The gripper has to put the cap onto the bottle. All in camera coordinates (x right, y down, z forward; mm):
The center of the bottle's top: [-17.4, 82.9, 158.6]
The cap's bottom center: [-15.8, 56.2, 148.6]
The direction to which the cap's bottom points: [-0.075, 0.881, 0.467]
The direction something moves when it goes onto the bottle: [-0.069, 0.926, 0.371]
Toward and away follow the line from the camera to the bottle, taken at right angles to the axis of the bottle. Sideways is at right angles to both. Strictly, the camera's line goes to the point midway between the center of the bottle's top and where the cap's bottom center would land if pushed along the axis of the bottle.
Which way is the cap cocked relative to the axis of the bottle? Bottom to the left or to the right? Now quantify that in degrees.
0°
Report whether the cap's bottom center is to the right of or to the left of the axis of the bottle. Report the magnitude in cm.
0.03 cm left
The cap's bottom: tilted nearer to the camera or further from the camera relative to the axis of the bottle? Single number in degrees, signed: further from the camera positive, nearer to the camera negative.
6
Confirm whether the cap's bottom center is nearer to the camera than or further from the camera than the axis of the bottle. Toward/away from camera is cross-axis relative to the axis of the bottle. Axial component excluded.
further
